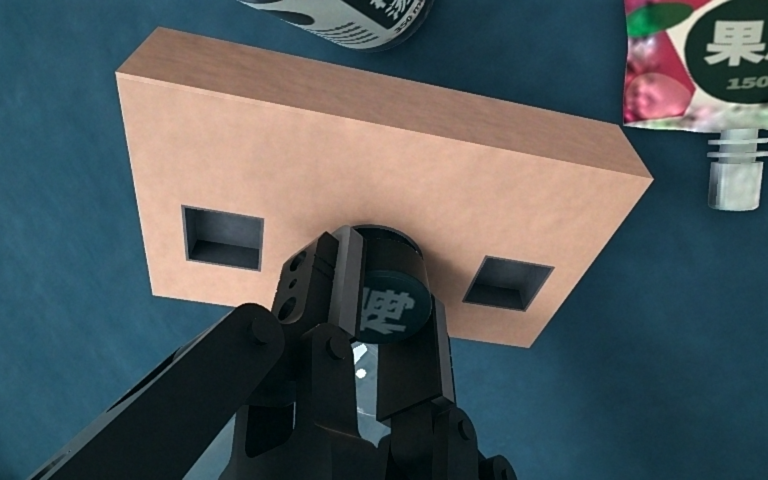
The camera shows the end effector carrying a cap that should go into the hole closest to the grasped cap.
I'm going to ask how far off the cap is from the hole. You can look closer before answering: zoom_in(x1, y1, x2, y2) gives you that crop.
zoom_in(290, 180, 500, 390)
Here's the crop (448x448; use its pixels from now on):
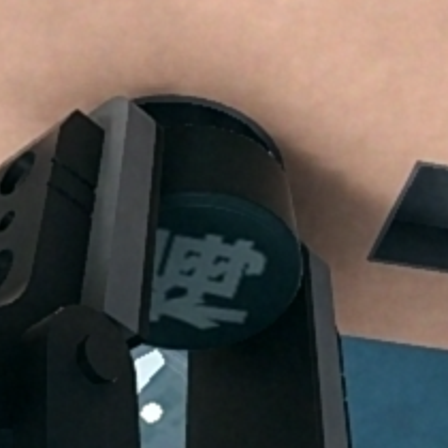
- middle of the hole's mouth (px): (172, 178)
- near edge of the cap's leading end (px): (190, 123)

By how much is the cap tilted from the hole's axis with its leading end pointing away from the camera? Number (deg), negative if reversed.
6

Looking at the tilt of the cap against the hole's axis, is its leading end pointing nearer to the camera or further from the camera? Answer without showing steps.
further

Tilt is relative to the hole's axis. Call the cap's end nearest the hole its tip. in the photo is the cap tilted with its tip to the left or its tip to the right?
left

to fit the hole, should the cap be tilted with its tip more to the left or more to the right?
right

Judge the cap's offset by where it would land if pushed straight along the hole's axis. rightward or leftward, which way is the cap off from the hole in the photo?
rightward

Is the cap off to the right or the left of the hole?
It's off to the right.
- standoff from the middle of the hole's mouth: 5.4 mm
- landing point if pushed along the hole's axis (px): (188, 178)
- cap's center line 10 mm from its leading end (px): (190, 255)
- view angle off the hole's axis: 46°
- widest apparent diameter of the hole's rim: 207 px
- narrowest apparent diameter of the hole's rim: 144 px
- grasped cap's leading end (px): (187, 205)
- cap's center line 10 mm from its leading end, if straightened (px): (185, 259)
